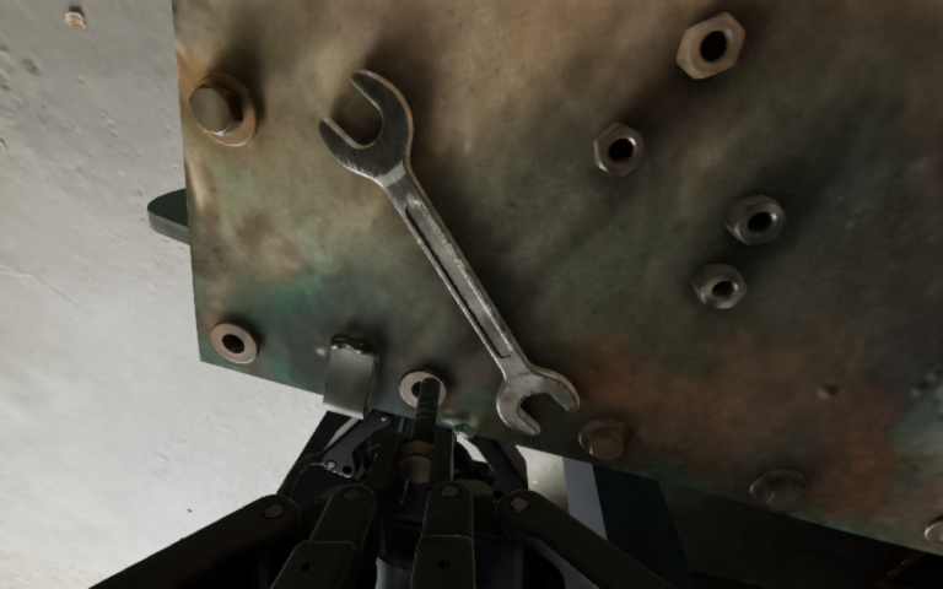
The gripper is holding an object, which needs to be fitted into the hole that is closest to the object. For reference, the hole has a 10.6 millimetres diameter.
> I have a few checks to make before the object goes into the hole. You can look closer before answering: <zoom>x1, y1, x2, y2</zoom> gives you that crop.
<zoom>360, 330, 490, 460</zoom>
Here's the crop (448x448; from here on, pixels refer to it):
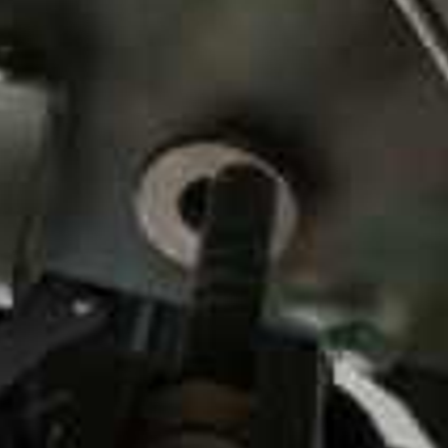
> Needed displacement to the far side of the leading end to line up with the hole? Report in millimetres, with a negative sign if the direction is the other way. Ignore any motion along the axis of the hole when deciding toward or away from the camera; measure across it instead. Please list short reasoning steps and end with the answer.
Leading end at [245, 186], hole at [217, 209]
Gap along the axis ≈ 2.7 mm
Pushed straight in, it lands at [249, 173]
Its miss has a component of 43.7 px to the near side
Scale that way ≈ 5.69 px/mm
Offset = 43.7 / 5.69 = 7.7 mm
Answer: 7.7
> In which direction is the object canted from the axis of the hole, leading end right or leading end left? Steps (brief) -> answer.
Leading end at [245, 186]
30 mm back along its center line: [217, 358]
If it were straight, that would be at [193, 353]
The difference has a component of 24.5 px right
At about 8.72 px/mm, that's 24.5 / 8.72 = 2.8 mm
Its rear end leans asin(2.8 / 30) = 5° that way, so its leading end points left
Answer: Left
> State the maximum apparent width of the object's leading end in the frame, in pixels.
68
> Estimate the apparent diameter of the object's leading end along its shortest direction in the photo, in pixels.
52
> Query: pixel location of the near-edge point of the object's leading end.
[253, 160]
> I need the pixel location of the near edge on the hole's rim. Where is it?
[227, 178]
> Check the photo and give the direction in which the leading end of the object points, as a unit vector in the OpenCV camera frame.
[0.02, -0.46, 0.89]
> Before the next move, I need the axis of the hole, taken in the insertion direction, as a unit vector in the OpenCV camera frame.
[0.11, -0.44, 0.89]
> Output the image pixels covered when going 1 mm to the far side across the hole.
5.6
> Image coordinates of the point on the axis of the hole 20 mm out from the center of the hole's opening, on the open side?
[183, 313]
